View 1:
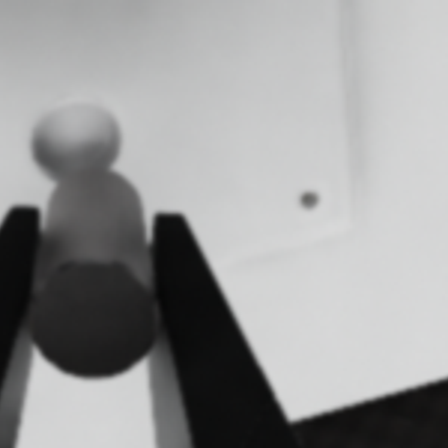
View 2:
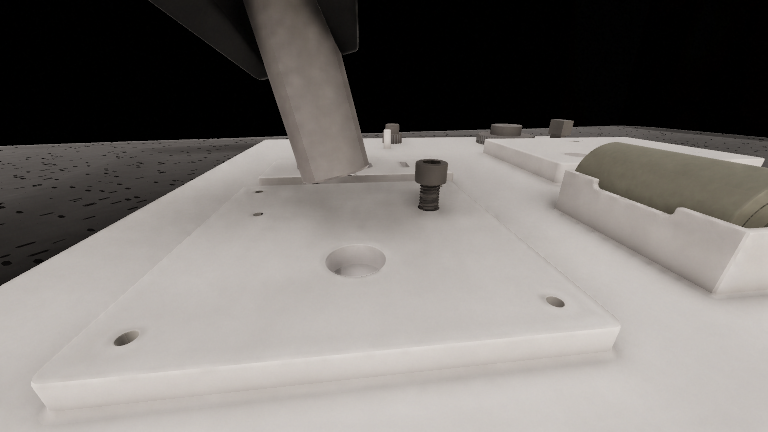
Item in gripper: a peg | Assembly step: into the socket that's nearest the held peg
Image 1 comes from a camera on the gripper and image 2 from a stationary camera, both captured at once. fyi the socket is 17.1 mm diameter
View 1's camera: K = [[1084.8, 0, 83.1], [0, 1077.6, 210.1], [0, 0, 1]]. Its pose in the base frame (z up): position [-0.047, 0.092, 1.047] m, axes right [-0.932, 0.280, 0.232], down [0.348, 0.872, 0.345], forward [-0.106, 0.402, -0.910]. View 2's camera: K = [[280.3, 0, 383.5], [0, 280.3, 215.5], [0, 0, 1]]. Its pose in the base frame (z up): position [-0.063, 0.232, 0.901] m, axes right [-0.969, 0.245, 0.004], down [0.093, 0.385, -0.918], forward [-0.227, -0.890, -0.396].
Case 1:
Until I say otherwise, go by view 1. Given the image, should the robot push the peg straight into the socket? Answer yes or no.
No. Tilt the peg's back end 14° to the right and 5° toward the bottom of the picture, pivoting on its leading end. Move the peg 3 mm to the right and 4 mm toward the top of the picture. Then push it straight in.
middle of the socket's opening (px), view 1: (76, 142)
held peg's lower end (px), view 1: (94, 213)
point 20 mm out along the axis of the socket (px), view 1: (103, 175)
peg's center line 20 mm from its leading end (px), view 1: (94, 249)
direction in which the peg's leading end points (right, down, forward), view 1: [0.01, -0.27, 0.96]
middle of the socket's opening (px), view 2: (355, 258)
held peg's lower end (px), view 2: (336, 174)
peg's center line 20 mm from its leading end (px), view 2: (311, 85)
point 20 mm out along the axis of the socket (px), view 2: (353, 193)
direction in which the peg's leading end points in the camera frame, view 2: [0.23, 0.93, 0.29]
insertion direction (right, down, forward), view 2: [0.00, 0.92, 0.40]
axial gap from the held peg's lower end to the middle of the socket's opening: 26 mm
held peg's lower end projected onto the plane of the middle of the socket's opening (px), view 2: (342, 267)
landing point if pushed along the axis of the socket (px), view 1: (61, 165)
